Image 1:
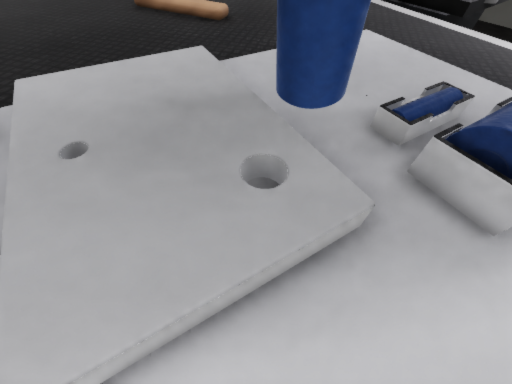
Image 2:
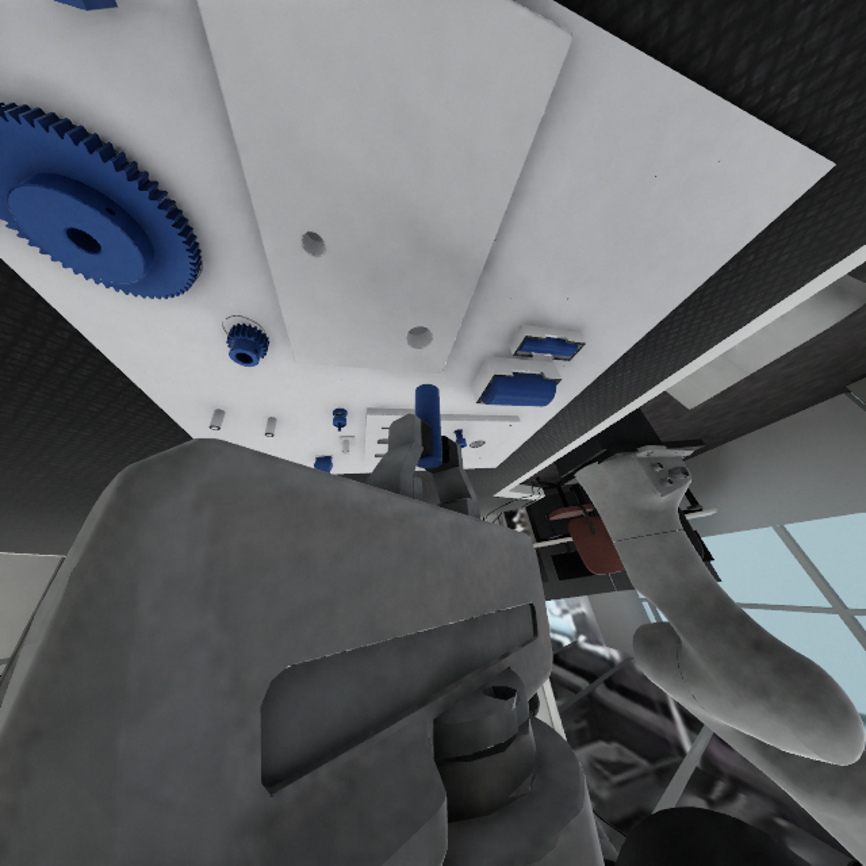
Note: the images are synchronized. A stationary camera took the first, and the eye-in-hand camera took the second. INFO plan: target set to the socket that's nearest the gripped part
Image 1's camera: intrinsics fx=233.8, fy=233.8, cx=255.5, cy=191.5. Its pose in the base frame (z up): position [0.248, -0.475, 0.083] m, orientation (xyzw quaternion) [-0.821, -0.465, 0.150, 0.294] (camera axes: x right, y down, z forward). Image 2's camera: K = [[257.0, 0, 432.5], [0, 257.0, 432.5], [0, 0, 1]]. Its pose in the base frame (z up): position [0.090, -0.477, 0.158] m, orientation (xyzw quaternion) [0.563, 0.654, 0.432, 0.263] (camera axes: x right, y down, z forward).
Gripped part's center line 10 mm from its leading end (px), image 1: (316, 40)
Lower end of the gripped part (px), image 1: (310, 88)
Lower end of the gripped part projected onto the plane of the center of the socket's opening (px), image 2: (420, 352)

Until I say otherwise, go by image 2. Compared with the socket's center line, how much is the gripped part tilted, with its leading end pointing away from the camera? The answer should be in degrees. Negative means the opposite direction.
+0.9
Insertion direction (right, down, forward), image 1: [-0.03, 0.62, 0.78]
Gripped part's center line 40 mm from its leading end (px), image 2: (427, 448)
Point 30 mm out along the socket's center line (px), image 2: (425, 372)
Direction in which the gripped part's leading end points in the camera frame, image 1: [0.06, 0.56, 0.83]

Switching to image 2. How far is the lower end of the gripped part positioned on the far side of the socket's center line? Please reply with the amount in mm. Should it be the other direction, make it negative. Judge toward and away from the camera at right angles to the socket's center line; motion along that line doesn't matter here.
+11.7

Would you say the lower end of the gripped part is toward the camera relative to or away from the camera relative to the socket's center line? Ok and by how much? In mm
Away, 11.7 mm
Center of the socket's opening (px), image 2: (419, 338)
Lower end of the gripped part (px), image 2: (427, 391)
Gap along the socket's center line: 34.9 mm
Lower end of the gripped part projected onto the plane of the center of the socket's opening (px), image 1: (288, 187)
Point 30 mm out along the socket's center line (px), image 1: (270, 90)
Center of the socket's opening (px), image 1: (264, 169)
